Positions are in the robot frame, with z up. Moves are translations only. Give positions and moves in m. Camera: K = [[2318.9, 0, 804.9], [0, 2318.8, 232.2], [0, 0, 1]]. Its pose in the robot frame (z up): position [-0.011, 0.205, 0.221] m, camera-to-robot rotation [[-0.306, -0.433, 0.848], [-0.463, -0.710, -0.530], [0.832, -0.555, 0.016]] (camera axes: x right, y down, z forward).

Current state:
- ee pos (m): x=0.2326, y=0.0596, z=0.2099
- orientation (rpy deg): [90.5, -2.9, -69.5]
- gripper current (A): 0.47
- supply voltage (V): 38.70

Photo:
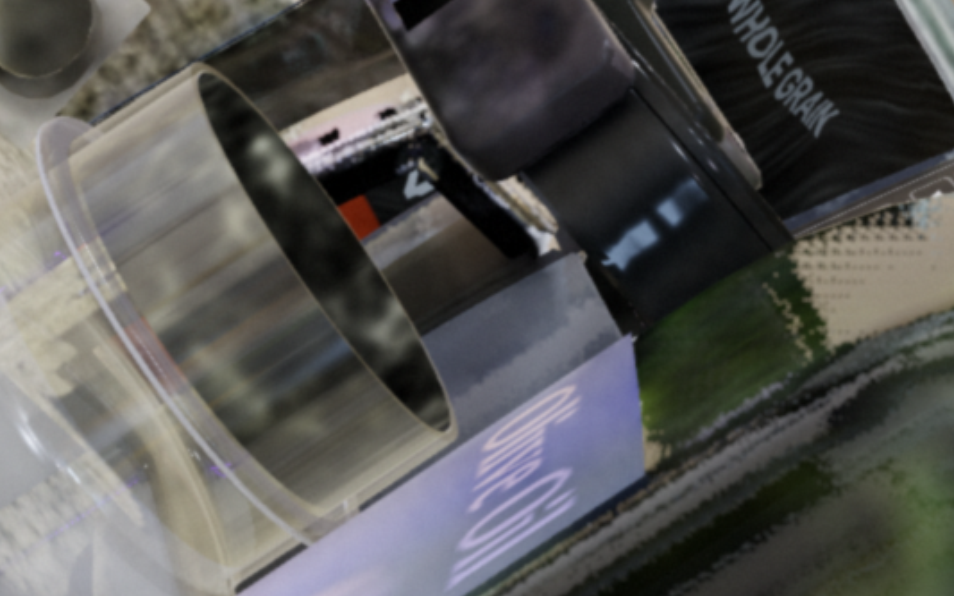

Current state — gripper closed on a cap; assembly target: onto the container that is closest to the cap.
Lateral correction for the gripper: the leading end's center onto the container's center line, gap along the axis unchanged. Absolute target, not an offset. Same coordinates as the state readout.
x=0.2115, y=0.0864, z=0.2099
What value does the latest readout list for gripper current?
0.47 A
